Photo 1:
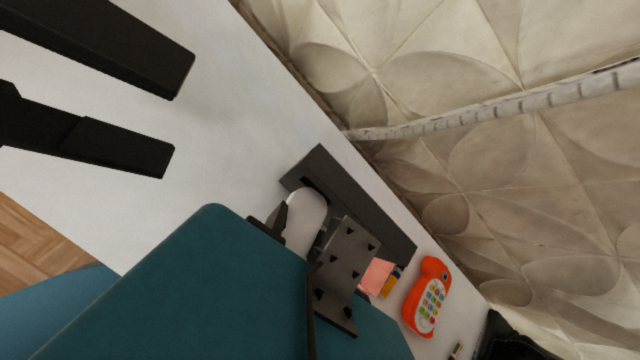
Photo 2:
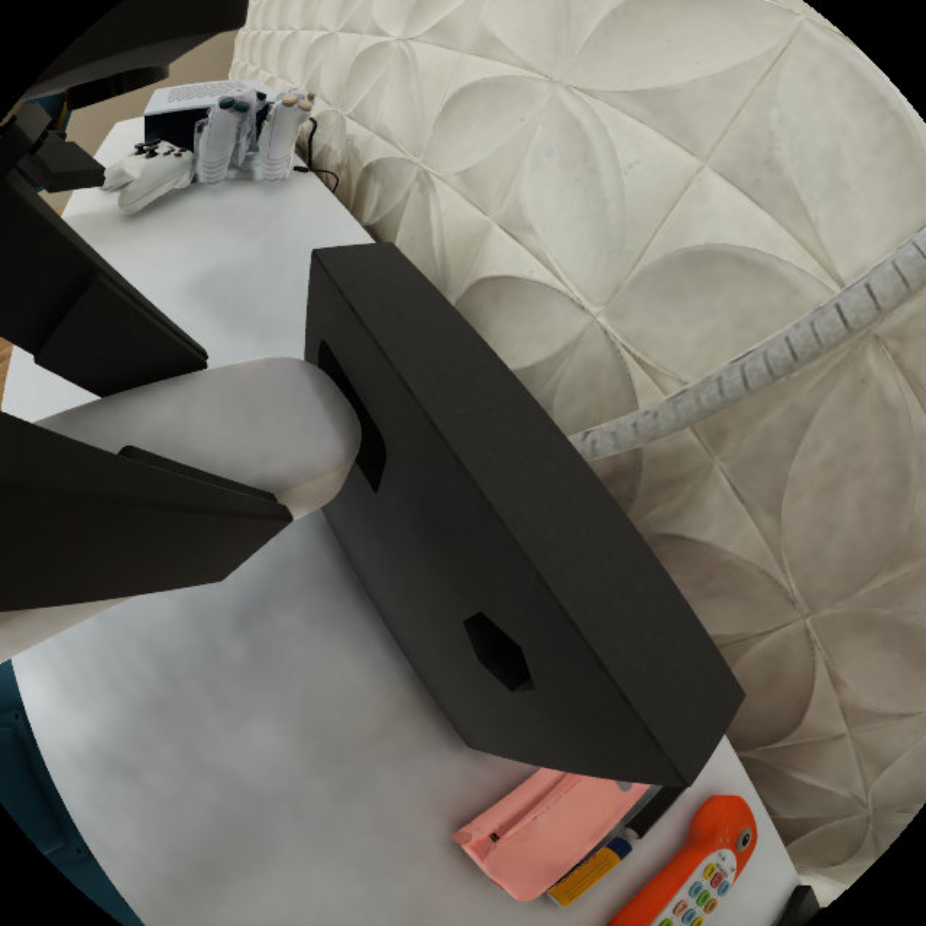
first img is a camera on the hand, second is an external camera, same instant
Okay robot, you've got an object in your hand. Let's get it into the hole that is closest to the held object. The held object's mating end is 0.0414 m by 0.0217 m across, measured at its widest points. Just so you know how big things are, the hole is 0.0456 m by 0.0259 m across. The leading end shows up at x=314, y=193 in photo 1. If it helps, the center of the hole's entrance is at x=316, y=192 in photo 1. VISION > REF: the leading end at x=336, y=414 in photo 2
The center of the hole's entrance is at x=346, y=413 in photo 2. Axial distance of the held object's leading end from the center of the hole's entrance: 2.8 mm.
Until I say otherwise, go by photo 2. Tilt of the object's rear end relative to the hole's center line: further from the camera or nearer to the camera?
nearer

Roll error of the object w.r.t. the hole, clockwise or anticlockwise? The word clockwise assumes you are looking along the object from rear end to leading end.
clockwise

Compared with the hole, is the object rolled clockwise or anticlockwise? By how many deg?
clockwise, 2°

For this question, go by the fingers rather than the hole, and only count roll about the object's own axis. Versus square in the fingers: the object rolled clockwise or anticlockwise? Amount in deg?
anticlockwise, 1°

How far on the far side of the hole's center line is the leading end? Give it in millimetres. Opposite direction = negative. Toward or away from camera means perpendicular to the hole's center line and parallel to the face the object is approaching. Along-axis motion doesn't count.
0.0
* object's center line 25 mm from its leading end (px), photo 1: x=304, y=212
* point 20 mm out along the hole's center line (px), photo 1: x=304, y=205
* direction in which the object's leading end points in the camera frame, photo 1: [0.42, -0.74, 0.53]
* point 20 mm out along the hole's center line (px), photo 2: x=281, y=434
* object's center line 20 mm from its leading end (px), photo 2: x=276, y=433
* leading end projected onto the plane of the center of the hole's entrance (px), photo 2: x=345, y=412
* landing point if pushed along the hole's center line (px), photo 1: x=316, y=191

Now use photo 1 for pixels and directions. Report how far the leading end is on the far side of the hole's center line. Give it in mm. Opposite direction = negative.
-0.3
